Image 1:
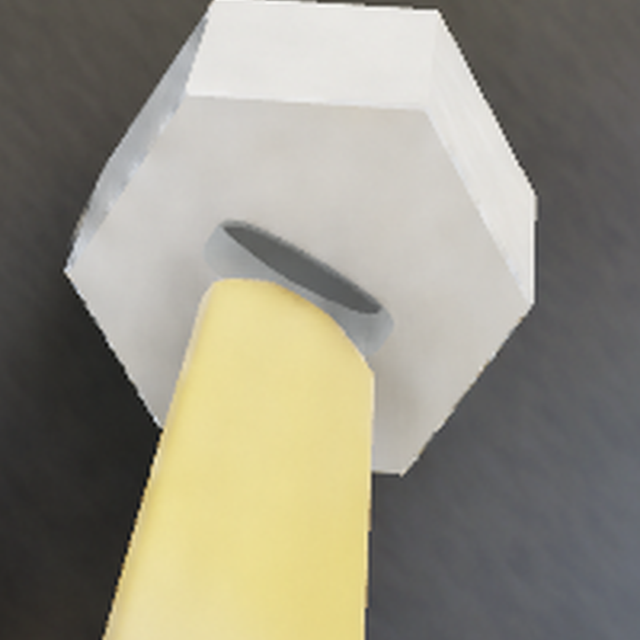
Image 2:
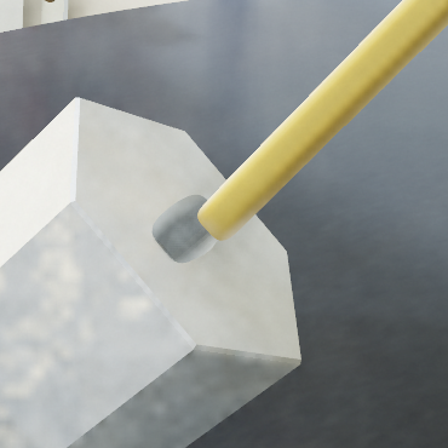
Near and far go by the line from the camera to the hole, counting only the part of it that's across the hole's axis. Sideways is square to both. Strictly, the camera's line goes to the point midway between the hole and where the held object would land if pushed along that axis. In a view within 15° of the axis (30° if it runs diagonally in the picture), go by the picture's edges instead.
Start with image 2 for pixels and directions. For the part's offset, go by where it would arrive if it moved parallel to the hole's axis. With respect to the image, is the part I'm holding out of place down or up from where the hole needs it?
down
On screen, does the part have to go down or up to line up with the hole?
Up
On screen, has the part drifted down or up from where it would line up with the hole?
Down
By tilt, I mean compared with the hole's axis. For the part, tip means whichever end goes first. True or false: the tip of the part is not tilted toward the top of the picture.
True
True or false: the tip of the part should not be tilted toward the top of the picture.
False
